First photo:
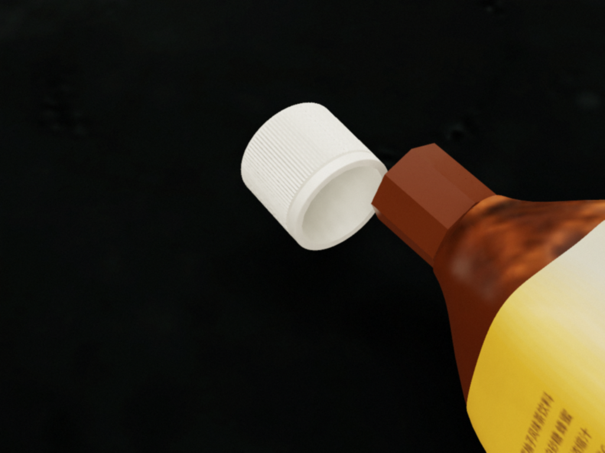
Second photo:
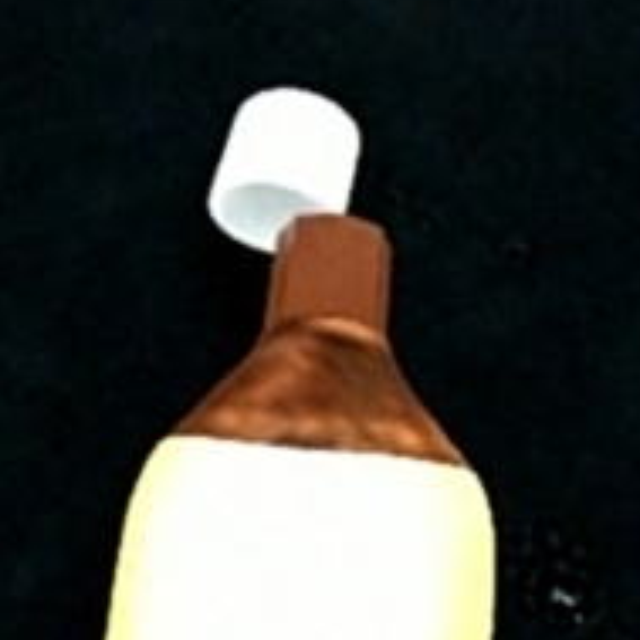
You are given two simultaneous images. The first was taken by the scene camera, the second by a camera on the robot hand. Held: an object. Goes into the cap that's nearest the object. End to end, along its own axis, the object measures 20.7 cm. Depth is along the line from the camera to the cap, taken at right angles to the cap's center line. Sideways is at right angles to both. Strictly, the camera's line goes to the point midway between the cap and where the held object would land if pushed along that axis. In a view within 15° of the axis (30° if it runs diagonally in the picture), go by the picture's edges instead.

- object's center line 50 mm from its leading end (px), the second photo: (310, 484)
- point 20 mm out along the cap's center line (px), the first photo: (391, 256)
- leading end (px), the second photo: (334, 241)

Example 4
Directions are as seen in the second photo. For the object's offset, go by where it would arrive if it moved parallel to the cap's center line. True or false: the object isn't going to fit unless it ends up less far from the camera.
False

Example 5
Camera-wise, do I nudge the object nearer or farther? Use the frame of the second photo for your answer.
farther
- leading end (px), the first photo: (405, 181)
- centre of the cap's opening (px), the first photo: (342, 205)
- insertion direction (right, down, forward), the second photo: [0.16, -0.86, 0.48]
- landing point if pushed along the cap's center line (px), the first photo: (388, 164)
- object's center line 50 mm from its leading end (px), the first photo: (555, 309)

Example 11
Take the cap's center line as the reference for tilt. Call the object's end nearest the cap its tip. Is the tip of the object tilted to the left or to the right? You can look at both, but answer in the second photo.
The tip is tilted to the left.

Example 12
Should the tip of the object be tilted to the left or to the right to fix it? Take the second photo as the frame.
The tip should be tilted to the right.

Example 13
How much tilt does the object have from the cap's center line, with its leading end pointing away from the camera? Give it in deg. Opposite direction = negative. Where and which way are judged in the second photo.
-2
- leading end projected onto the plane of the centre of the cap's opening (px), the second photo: (340, 213)
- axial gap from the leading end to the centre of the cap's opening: 7.0 mm
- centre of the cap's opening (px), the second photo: (273, 217)
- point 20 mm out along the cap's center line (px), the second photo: (252, 297)
